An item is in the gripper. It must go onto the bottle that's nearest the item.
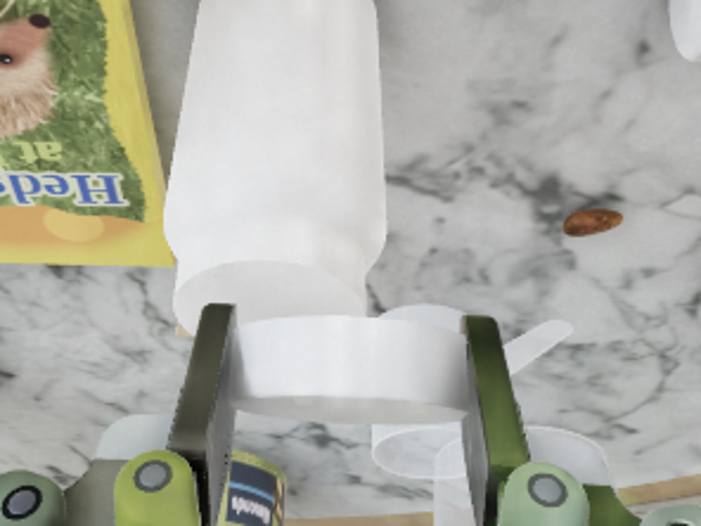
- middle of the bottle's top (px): [269, 313]
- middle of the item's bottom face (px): [349, 339]
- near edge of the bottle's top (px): [267, 259]
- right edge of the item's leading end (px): [469, 345]
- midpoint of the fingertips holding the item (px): [349, 338]
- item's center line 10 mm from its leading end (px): [349, 395]
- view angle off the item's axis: 80.6°
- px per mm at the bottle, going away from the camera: 2.4
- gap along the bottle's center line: 9.5 mm
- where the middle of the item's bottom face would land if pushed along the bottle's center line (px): [349, 295]
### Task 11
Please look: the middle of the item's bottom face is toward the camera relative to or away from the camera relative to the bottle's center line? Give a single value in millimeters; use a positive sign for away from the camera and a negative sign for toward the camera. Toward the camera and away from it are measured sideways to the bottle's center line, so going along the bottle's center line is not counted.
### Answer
-8.6
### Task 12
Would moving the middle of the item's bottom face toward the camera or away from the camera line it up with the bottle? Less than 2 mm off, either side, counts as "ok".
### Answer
away
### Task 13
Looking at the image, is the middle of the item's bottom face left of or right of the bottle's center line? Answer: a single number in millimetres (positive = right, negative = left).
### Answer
+16.6
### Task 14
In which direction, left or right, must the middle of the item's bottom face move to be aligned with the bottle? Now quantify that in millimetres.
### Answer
left, 16.6 mm
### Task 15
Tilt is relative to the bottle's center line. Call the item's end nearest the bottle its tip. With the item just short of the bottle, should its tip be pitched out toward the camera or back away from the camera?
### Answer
Back away from the camera
